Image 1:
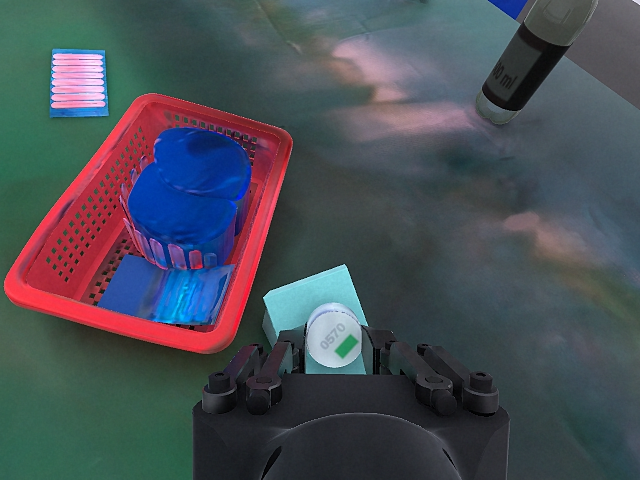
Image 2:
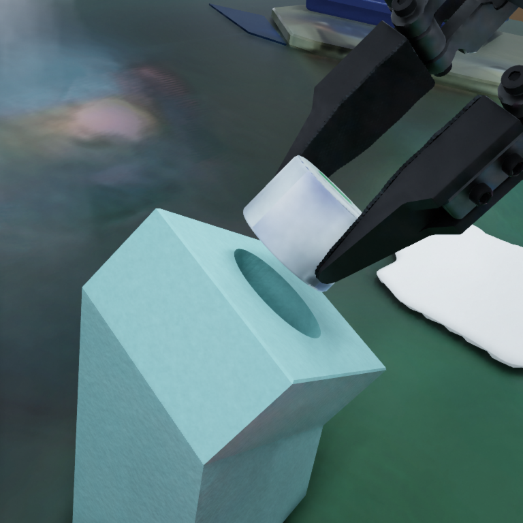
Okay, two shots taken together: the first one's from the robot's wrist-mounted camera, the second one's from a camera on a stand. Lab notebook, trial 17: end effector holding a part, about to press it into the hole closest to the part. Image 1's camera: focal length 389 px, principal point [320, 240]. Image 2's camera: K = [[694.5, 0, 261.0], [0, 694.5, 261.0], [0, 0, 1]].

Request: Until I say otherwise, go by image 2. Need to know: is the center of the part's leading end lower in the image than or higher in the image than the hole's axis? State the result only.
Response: Higher

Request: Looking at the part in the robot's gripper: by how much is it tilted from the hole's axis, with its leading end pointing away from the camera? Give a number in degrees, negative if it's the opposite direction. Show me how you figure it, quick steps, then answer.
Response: If it were straight, the part would be seen about 78° from end-on
It's seen about 79° from end-on
Its tail end leans 79 - 78 = 1° away from the camera, so its leading end points toward the camera
Final answer: -1

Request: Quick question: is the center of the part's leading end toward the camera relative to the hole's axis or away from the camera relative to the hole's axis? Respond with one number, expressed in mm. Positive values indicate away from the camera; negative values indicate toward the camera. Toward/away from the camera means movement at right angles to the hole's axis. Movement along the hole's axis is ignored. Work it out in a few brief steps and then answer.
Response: Image 2: leading end at [284, 250], hole at [278, 292]
Image 1: leading end at [332, 329], hole at [328, 338]
Let g be the gap along the axis, d the offset away from image 2's camera, and s the offset downward in image 2
s ≈ -7.3 mm
In image 2 it looks 9.4 mm out along the axis: 0.97 g + 0.25 d = 9.4
In image 1 it looks -5.3 mm out along the axis: 0.26 g + 0.77 d + 0.59 s = -5.3
Solving: g = 11.0 mm, d = -5.0 mm
Final answer: -5.0
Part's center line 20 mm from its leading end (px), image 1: [334, 338]
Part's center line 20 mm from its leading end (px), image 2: [335, 199]
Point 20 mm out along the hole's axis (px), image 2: [327, 244]
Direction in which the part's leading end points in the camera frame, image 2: [-0.69, 0.69, 0.22]
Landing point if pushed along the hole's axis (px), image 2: [257, 277]
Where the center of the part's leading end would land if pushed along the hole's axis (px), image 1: [332, 324]

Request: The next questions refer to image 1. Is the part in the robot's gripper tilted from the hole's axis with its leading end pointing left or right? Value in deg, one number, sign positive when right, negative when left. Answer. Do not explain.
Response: -1
